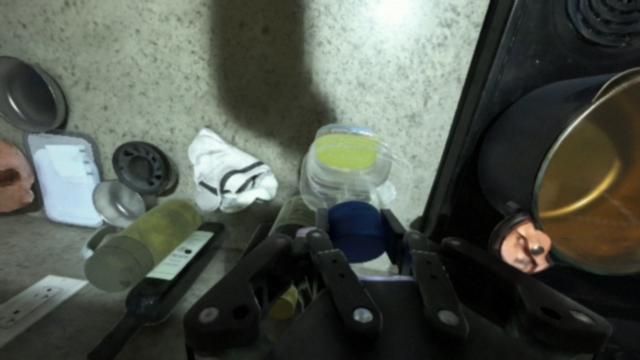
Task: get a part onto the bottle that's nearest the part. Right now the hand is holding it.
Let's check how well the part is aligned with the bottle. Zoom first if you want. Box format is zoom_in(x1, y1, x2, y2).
zoom_in(300, 140, 420, 260)
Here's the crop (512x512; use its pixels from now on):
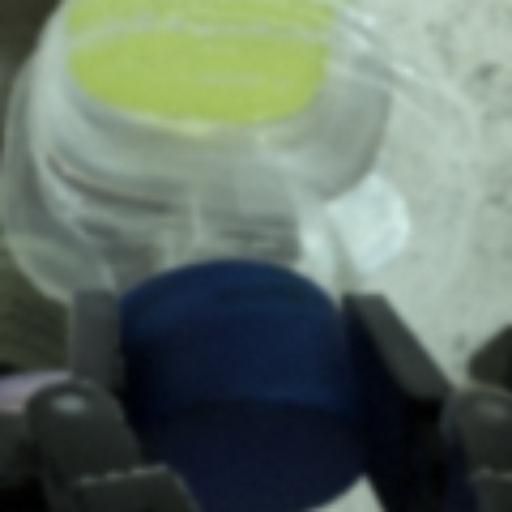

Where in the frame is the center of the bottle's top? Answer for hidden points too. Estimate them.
(263, 303)

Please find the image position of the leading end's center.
(218, 332)

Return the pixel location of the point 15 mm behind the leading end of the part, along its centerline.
(227, 408)

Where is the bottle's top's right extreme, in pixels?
(363, 287)

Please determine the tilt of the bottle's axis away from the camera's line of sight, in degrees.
28 degrees

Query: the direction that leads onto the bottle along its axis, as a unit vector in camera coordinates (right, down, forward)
[0.07, -0.33, 0.94]

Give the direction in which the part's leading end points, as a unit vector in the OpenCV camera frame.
[-0.01, -0.71, 0.70]

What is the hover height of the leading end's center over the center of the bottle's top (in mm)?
10 mm

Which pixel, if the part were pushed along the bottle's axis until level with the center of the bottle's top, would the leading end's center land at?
(215, 305)

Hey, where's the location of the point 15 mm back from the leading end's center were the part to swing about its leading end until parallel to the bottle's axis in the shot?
(224, 377)

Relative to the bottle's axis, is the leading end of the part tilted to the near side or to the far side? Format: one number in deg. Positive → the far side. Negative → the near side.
-26

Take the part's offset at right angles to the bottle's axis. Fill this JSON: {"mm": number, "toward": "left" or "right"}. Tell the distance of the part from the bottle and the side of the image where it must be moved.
{"mm": 9, "toward": "right"}

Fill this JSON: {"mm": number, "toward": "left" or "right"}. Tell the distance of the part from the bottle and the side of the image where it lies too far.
{"mm": 9, "toward": "left"}
